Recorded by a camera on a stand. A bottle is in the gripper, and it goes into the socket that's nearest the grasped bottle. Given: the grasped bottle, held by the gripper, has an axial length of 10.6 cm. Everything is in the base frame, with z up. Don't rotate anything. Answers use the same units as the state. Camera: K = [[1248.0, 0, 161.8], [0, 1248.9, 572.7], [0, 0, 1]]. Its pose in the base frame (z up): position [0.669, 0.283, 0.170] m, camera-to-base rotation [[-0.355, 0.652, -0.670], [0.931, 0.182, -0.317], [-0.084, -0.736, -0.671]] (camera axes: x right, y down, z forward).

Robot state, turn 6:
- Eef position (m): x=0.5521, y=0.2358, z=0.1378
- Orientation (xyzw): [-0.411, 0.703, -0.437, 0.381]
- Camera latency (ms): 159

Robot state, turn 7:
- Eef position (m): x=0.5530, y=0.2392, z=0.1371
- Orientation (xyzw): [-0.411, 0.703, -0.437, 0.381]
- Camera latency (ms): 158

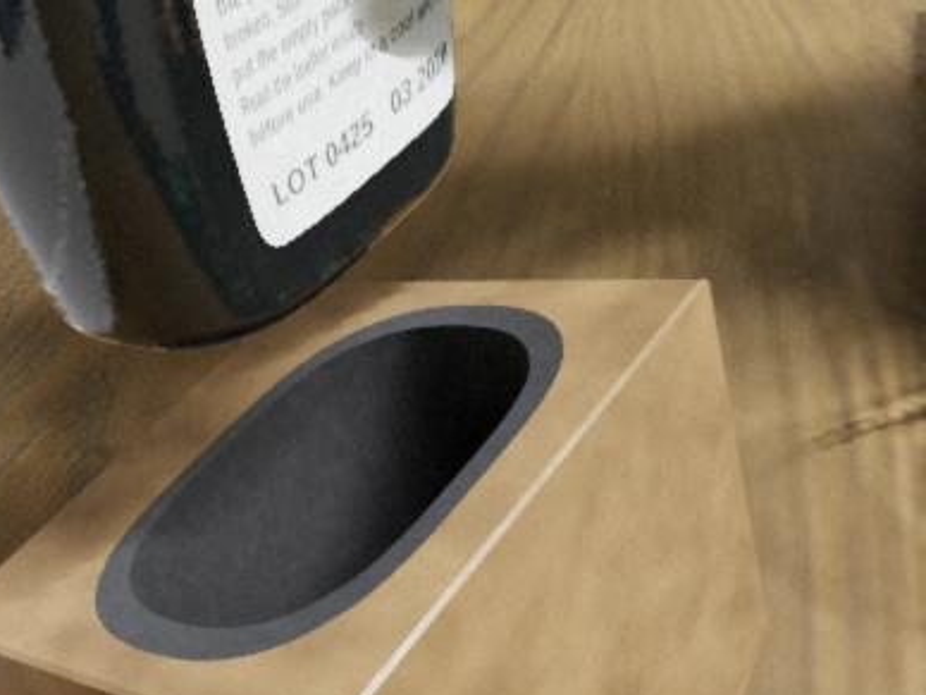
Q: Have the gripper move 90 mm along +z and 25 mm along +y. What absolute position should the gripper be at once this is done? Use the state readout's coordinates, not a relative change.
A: x=0.5530, y=0.2642, z=0.2271
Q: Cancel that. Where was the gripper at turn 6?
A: x=0.5521, y=0.2358, z=0.1378
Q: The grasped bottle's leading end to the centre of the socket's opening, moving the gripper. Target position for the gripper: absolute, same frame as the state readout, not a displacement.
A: x=0.5561, y=0.2474, z=0.1113
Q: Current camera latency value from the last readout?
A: 158 ms
